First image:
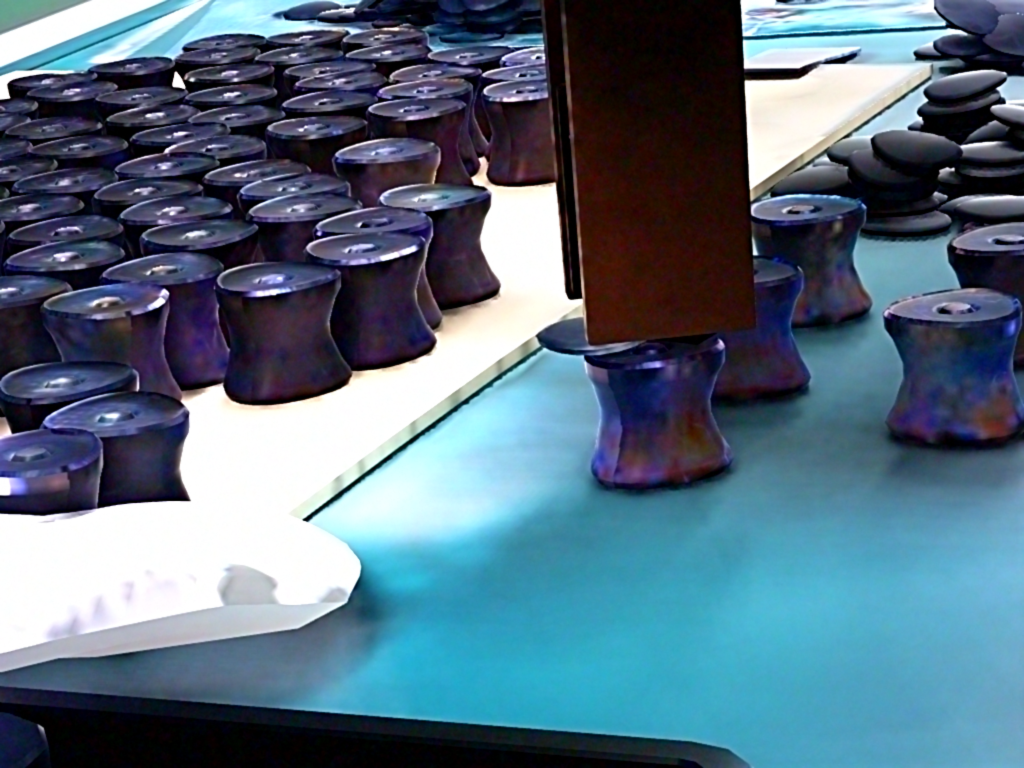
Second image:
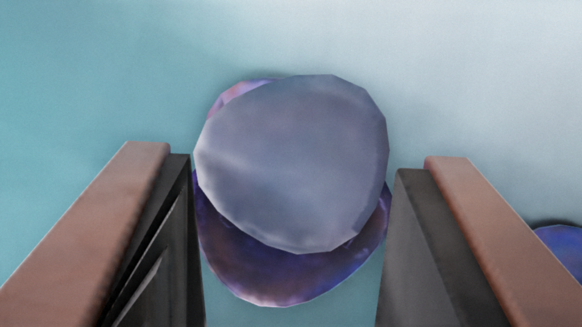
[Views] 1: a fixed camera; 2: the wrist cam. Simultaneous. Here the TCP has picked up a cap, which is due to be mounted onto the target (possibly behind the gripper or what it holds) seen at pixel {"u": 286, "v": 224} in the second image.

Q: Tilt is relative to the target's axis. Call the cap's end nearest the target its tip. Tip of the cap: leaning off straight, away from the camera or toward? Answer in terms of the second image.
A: Away
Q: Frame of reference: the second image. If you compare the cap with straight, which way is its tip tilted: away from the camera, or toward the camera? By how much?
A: Away from the camera, 2 degrees
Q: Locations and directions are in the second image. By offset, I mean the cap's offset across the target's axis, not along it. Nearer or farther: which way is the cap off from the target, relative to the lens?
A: Nearer
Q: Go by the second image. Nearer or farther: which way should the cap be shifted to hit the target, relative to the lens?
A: Farther
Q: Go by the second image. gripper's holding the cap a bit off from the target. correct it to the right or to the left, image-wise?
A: to the left
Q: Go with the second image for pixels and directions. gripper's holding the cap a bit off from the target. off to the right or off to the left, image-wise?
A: to the right
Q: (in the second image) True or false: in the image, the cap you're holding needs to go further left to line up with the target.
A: True
